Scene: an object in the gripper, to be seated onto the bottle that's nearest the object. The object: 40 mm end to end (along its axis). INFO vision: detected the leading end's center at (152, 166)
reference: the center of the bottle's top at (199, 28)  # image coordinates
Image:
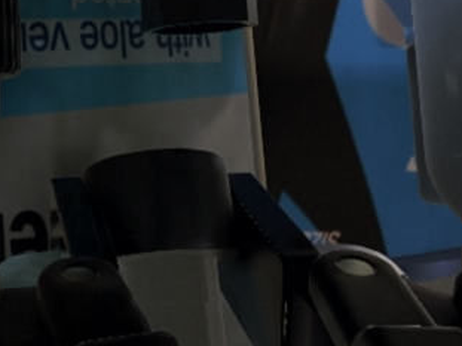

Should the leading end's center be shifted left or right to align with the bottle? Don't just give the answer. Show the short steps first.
Leading end at (152, 166), bottle at (199, 28)
Gap along the axis ≈ 24.7 mm
Pushed straight on, it lands at (143, 32)
Its miss has a component of 56.4 px left
Scale that way ≈ 5.53 px/mm
Offset = 56.4 / 5.53 = 10.2 mm
Answer: right
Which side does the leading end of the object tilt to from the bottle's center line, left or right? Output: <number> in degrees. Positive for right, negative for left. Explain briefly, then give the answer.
Leading end at (152, 166)
20 mm back along its center line: (166, 277)
If it were straight, that would be at (159, 277)
The difference has a component of 7.7 px right
At about 5.71 px/mm, that's 7.7 / 5.71 = 1.3 mm
Its tail end leans asin(1.3 / 20) = 4° that way, so its leading end points left
Answer: -4
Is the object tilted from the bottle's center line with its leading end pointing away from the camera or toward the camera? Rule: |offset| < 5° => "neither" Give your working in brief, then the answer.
If it were straight, the object would be seen about 92° from end-on
It's seen about 76° from end-on
Its tail end leans 92 - 76 = 16° toward the camera, so its leading end points away from the camera
Answer: away
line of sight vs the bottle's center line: 83°
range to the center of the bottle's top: 16.5 cm
